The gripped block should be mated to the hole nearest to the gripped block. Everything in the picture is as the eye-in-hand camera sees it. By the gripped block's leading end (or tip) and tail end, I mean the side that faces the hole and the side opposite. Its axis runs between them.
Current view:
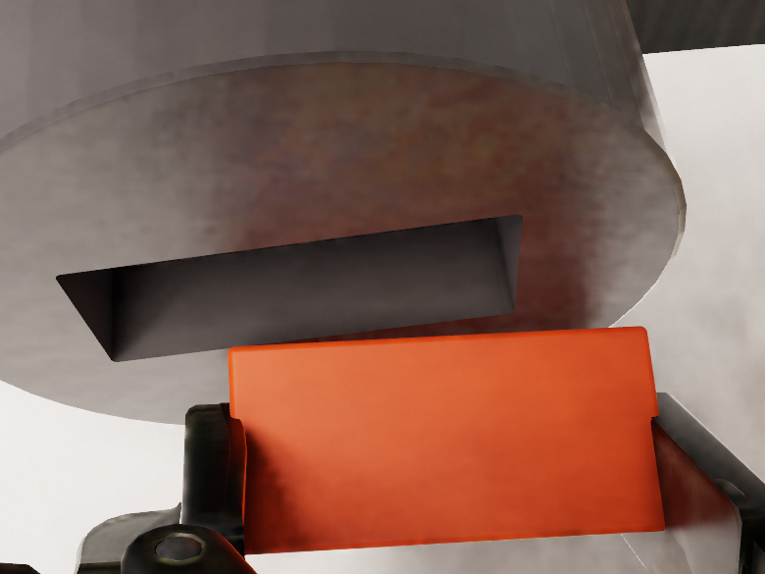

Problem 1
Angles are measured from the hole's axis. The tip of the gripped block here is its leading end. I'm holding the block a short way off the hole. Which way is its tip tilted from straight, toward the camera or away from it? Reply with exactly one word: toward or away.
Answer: toward

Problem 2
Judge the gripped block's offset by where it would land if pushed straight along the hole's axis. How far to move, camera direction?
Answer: 14.4 mm toward the camera.

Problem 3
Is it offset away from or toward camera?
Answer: Away

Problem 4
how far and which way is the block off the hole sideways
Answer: 17.3 mm right

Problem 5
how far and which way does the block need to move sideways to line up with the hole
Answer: 17.3 mm left

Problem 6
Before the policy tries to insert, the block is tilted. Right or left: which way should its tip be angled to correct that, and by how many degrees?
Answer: Left, 3 degrees
